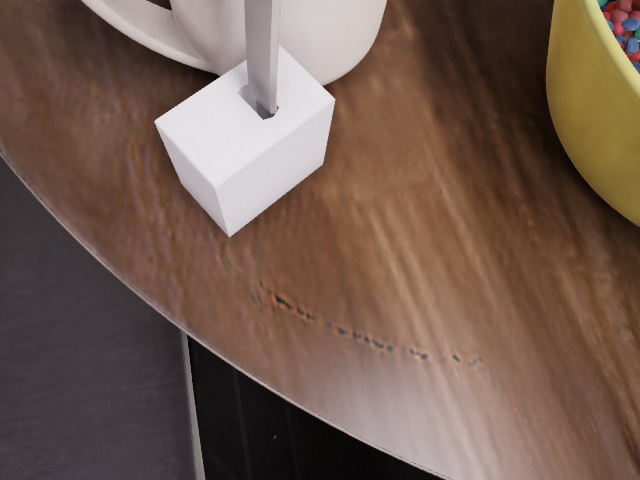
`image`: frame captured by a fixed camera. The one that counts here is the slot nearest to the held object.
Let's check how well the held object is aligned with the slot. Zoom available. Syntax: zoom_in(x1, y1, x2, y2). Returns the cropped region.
zoom_in(170, 0, 340, 170)
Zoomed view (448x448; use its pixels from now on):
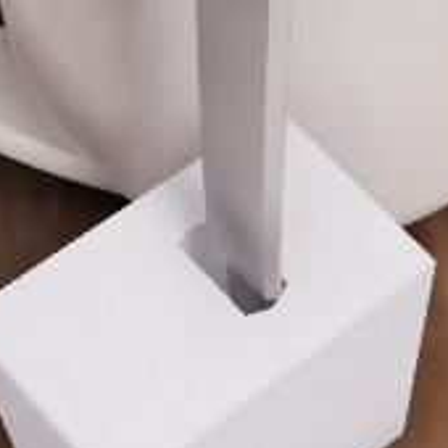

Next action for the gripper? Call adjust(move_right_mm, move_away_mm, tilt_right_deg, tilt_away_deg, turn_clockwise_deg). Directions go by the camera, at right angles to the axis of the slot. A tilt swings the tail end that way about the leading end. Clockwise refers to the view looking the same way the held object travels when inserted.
adjust(-1.3, 2.4, -3, -3, 0)
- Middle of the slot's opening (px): (233, 265)
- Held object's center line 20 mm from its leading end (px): (249, 126)
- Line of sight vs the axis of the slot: 35°
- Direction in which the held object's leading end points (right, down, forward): [-0.12, 0.36, 0.92]
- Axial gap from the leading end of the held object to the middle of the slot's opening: 3 mm
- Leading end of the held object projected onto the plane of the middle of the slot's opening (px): (246, 284)
